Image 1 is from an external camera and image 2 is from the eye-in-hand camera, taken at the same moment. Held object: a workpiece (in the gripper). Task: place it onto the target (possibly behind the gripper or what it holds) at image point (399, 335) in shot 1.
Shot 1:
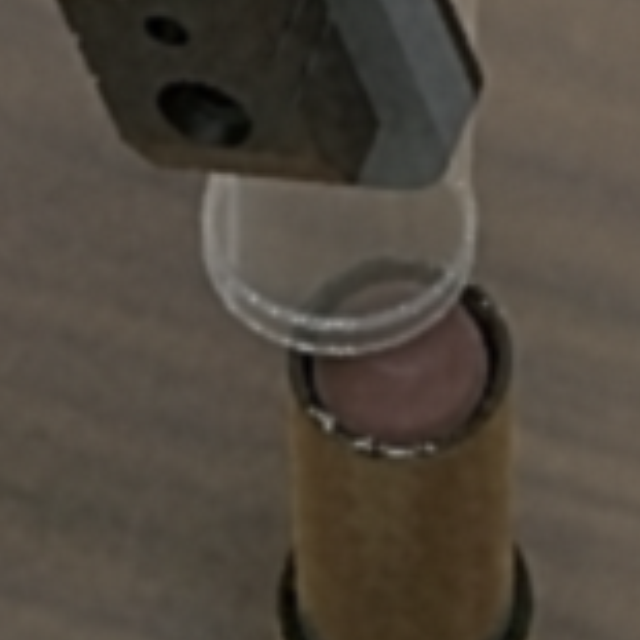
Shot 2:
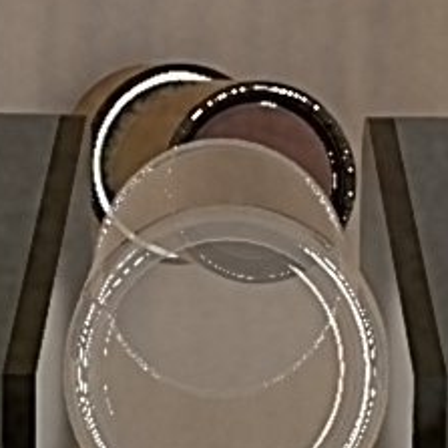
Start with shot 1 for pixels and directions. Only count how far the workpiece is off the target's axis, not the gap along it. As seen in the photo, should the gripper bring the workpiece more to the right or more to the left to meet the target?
It should bring it more to the right.

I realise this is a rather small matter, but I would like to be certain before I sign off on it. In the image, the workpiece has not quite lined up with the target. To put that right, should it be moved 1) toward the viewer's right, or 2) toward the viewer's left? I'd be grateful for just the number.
1

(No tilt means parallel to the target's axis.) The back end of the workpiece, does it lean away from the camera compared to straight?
Yes

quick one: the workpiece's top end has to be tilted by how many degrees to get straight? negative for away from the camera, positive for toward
+9.3°

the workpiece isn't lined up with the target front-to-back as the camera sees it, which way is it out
back, away from the camera

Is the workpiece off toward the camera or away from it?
away

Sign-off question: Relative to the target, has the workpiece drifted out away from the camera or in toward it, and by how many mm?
Out away from the camera, 6 mm
